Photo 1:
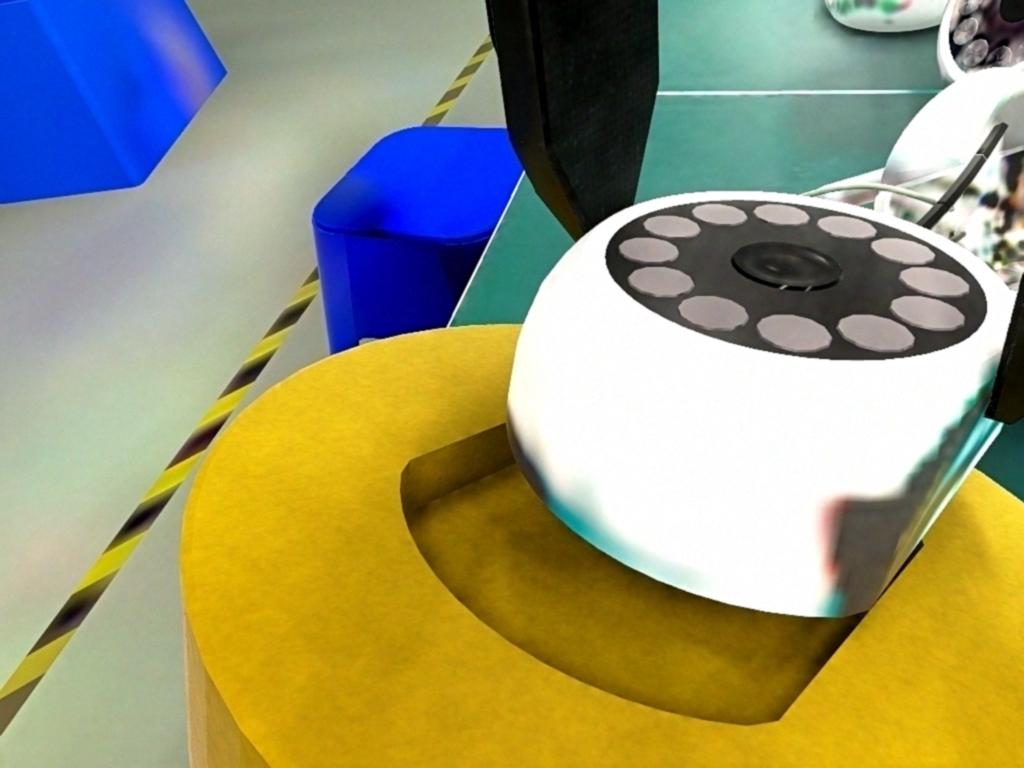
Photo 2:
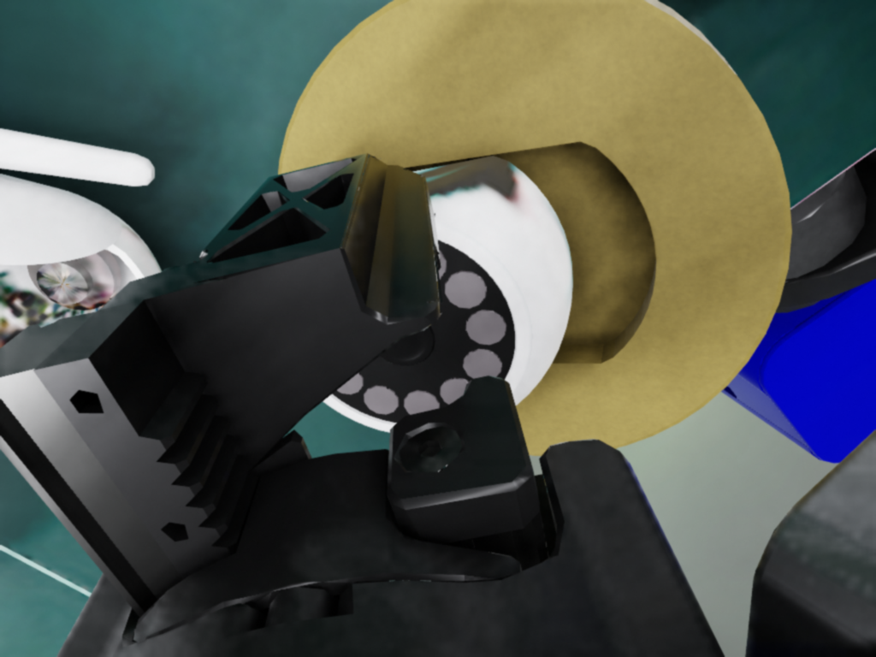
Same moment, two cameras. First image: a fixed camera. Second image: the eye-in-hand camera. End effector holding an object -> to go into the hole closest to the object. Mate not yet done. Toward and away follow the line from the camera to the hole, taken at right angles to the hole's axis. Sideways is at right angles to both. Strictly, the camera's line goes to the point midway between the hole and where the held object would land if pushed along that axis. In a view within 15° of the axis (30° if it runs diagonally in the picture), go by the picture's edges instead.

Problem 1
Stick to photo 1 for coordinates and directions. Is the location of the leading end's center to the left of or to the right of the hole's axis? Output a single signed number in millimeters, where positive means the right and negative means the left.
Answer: 9
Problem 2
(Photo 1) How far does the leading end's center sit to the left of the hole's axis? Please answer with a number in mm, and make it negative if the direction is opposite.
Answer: -9
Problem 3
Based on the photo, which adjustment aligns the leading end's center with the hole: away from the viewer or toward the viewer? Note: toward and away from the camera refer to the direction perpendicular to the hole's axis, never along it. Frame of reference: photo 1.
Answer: toward
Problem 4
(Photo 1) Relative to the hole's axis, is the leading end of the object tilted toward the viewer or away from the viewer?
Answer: away
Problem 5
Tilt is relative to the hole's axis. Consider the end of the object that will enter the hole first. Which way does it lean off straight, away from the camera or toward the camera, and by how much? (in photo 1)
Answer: Away from the camera, 10°
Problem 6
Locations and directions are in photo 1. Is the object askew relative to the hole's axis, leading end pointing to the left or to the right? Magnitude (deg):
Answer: 5° right
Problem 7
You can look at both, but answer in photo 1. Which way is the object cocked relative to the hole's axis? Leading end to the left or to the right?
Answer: right
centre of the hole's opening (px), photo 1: (667, 502)
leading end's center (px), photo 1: (750, 423)
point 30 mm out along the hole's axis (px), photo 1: (718, 327)
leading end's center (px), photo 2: (422, 283)
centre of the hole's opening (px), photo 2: (496, 270)
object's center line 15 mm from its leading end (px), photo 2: (412, 309)
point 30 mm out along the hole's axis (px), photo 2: (466, 325)
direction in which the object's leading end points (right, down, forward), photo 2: [0.14, -0.51, 0.85]
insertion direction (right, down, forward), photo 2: [0.32, -0.52, 0.79]
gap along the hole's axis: 9 mm
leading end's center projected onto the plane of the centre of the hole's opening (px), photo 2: (432, 269)
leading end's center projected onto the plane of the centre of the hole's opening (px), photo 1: (735, 469)
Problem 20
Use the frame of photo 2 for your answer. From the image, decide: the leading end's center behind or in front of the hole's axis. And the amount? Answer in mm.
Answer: 11 mm behind
